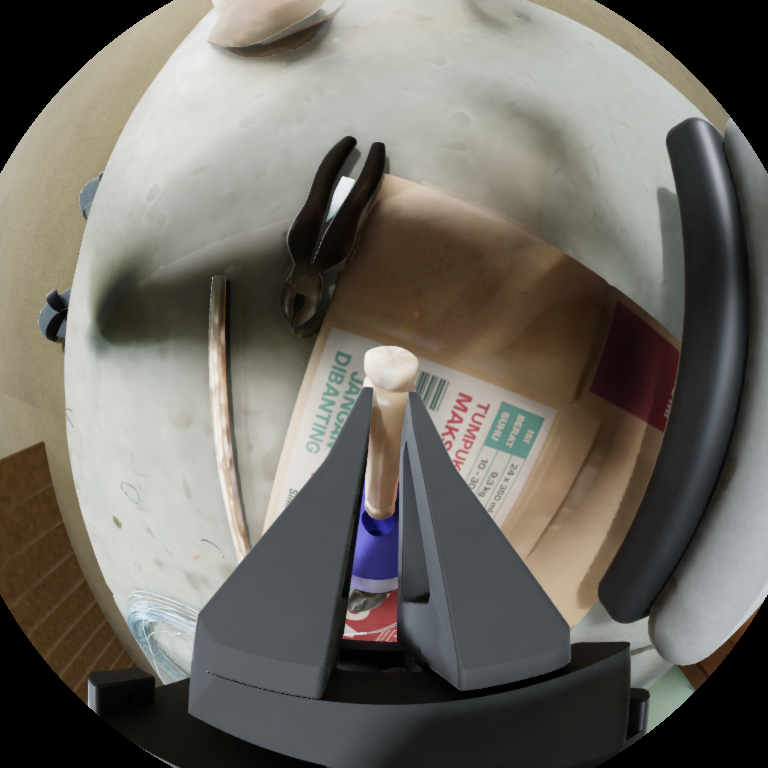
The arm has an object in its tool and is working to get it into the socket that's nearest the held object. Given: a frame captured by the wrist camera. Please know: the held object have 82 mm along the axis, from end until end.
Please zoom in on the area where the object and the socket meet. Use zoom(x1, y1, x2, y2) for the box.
zoom(310, 410, 470, 570)
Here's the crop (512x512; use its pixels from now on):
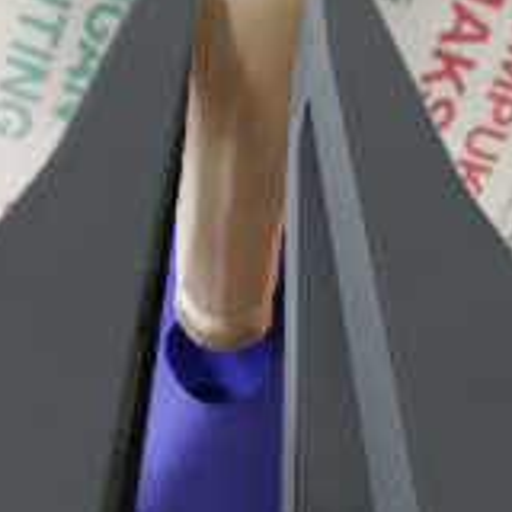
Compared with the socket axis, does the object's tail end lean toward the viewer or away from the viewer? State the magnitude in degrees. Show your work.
If it were straight, the object would be seen about 23° from end-on
It's seen about 32° from end-on
Its tail end leans 32 - 23 = 9° away from the viewer, so its leading end points toward the viewer
Answer: 9° away
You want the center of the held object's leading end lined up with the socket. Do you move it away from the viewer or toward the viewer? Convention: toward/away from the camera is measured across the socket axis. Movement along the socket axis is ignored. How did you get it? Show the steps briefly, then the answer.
Leading end at [222, 311], socket at [217, 353]
Gap along the axis ≈ 4.9 mm
Pushed straight in, it lands at [221, 323]
Its miss has a component of 30.0 px away from the viewer
Scale that way ≈ 5.87 px/mm
Offset = 30.0 / 5.87 = 5.1 mm
Answer: Toward
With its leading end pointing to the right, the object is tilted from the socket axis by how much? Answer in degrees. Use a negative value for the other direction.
-1
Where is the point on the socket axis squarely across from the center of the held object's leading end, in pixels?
[217, 342]
